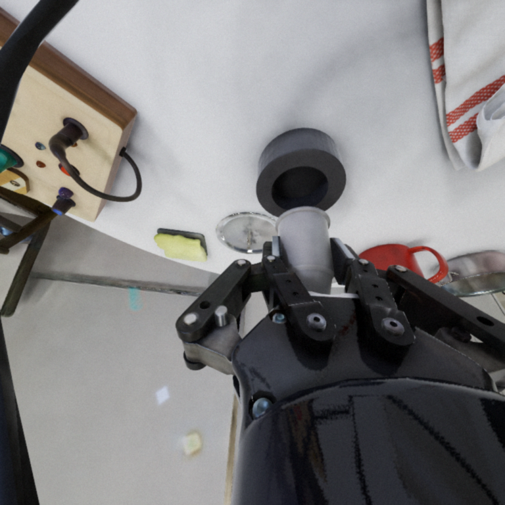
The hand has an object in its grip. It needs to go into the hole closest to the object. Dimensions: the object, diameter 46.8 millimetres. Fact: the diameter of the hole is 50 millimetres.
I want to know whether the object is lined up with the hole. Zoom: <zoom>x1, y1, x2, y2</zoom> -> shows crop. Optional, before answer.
<zoom>220, 130, 410, 320</zoom>
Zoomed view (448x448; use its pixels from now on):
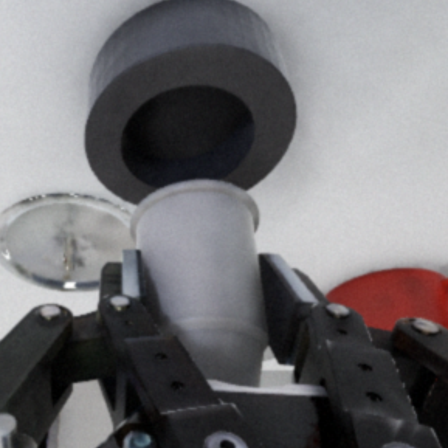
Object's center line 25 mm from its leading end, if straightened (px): [197, 277]
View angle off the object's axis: 51°
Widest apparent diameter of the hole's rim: 137 px
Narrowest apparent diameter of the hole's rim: 102 px
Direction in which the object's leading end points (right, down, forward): [0.07, -0.85, 0.52]

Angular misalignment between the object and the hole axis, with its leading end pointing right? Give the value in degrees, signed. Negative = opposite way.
0

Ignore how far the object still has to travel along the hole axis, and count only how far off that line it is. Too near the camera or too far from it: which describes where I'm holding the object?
Too far from it.

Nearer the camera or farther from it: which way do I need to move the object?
Nearer the camera.
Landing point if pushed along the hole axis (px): [187, 169]
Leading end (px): [192, 221]

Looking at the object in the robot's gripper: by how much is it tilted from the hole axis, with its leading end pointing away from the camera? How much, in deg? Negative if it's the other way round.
-1
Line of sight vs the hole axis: 41°
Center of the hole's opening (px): [185, 144]
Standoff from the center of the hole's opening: 27.8 mm
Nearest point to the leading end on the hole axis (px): [191, 197]
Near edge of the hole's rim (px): [180, 86]
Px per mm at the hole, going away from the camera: 2.0
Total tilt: 1°
